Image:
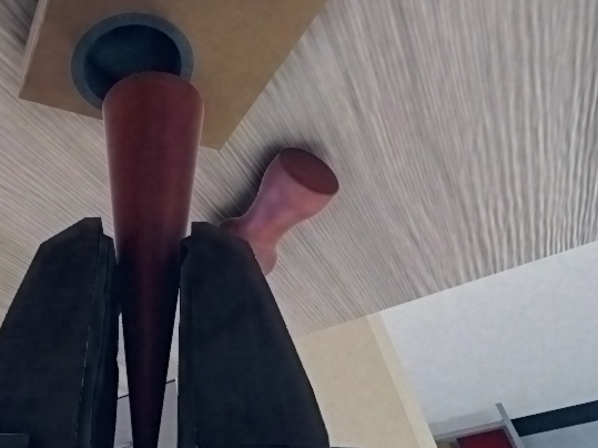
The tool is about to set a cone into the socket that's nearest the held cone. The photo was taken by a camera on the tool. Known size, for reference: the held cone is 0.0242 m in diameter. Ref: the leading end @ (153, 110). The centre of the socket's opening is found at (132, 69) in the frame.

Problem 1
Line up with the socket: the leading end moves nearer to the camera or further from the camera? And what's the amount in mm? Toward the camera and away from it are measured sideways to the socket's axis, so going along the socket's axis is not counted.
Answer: nearer, 1.1 mm
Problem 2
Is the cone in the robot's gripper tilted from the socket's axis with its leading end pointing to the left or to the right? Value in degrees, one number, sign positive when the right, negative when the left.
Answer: 6
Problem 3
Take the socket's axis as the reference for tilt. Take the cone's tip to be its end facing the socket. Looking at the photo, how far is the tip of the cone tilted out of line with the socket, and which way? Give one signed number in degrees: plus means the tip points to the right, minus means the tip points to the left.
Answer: 6°
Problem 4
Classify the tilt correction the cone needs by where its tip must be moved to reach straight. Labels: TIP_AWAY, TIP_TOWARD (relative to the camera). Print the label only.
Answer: TIP_AWAY
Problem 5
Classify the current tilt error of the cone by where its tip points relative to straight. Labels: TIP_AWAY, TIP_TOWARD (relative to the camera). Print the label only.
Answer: TIP_TOWARD
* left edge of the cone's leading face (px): (103, 113)
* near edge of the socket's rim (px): (126, 25)
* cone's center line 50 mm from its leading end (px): (150, 304)
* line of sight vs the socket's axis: 35°
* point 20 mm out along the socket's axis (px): (138, 119)
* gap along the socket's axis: 16.2 mm
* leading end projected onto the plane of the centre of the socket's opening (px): (146, 70)
